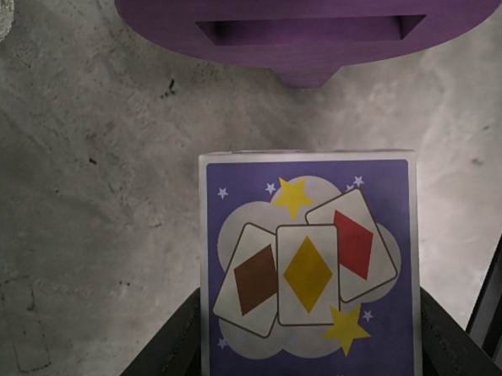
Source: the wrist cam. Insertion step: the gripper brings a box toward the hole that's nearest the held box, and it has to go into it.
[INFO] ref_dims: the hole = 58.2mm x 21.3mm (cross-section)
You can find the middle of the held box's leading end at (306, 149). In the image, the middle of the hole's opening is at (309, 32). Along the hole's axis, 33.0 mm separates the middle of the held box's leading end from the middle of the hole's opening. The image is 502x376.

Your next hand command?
Shift the box 2 mm right. Then push it straight in.
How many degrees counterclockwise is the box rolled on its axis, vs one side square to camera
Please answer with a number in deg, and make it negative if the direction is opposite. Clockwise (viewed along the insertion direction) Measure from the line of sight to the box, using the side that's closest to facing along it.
-1
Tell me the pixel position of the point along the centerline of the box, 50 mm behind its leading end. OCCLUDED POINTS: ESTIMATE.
(310, 331)
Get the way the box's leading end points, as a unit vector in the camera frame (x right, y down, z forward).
[-0.02, -1.00, 0.02]
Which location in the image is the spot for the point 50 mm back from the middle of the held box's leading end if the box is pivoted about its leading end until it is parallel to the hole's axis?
(312, 331)
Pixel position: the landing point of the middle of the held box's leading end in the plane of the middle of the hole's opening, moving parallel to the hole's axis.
(302, 31)
